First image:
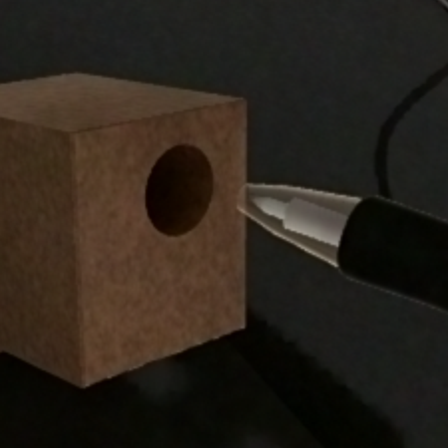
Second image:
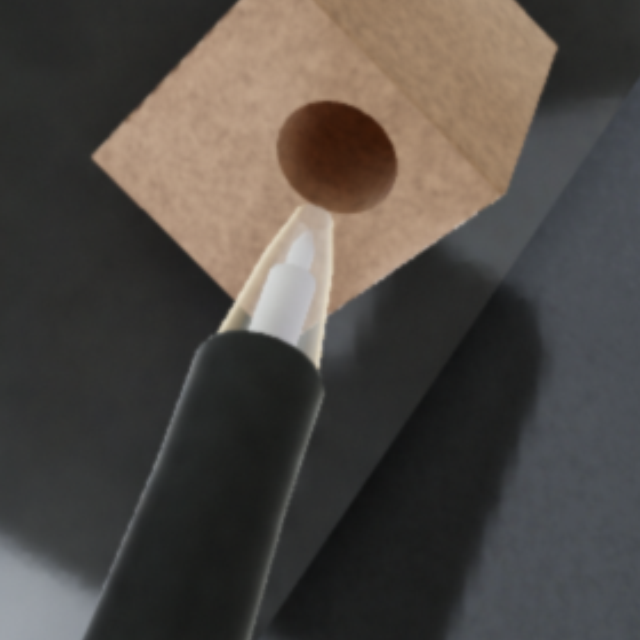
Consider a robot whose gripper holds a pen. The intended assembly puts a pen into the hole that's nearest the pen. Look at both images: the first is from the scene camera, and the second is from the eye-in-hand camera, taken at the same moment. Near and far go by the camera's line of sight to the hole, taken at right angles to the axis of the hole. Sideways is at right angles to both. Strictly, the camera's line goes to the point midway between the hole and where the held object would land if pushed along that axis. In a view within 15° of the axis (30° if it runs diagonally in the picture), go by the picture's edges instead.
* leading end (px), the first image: (243, 196)
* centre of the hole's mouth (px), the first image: (180, 190)
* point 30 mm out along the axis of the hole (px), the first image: (344, 231)
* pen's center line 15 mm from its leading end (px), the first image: (341, 230)
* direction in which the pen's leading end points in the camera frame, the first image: [-0.82, -0.33, 0.47]
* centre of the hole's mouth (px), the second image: (335, 158)
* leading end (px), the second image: (314, 216)
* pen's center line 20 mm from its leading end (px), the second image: (252, 396)
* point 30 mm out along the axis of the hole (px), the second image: (220, 328)
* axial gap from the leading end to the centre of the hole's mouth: 11.3 mm
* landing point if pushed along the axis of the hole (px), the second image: (349, 162)
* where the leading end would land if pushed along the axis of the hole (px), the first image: (186, 182)
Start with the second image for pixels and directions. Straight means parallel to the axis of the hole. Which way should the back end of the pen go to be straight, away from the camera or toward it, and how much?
Toward the camera, 14 degrees.
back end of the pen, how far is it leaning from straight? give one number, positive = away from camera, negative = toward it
+14°
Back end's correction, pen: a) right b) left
b
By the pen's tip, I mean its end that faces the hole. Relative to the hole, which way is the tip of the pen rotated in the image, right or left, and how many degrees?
Left, 11 degrees
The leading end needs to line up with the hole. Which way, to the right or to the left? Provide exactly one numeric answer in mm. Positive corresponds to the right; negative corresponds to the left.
-1.4
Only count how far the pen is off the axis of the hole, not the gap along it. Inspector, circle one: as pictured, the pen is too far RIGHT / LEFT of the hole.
Right
